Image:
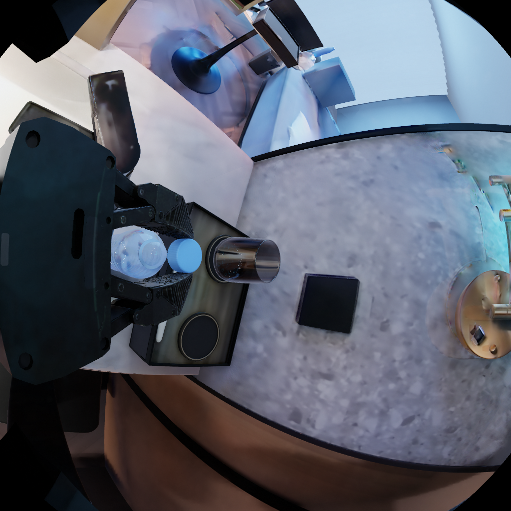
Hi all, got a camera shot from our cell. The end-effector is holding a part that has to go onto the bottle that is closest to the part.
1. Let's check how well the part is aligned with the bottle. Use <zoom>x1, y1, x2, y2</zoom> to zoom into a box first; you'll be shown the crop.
<zoom>90, 220, 190, 320</zoom>
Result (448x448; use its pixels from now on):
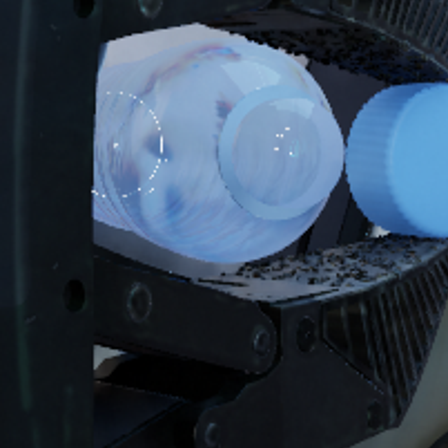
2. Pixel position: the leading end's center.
x=404, y=159
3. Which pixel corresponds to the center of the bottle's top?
x=297, y=153
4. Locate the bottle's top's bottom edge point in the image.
x=295, y=209
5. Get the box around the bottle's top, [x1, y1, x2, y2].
[248, 97, 344, 208]
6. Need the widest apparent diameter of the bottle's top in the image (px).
111 px
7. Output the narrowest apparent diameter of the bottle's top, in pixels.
96 px
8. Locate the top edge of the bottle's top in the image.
x=300, y=97
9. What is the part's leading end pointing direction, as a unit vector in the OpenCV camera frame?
[-0.84, -0.01, 0.54]
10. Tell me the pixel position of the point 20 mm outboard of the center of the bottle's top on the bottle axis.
x=337, y=155
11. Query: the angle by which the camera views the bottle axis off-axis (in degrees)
25.8°
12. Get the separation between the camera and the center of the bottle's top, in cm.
23.5 cm
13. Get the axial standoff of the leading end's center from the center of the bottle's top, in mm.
36.9 mm
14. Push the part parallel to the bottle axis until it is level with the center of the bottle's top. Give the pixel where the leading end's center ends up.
x=323, y=155
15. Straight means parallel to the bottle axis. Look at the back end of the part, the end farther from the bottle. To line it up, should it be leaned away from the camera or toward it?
Toward it
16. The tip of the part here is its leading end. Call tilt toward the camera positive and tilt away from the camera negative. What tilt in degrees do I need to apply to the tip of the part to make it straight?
-6.4°
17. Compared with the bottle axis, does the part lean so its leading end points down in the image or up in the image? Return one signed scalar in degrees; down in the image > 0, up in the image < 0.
0.9
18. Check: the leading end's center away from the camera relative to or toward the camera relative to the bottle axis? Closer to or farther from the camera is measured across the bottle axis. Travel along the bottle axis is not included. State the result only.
away
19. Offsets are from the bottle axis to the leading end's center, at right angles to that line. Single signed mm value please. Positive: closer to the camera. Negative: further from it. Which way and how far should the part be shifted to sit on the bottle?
6.9
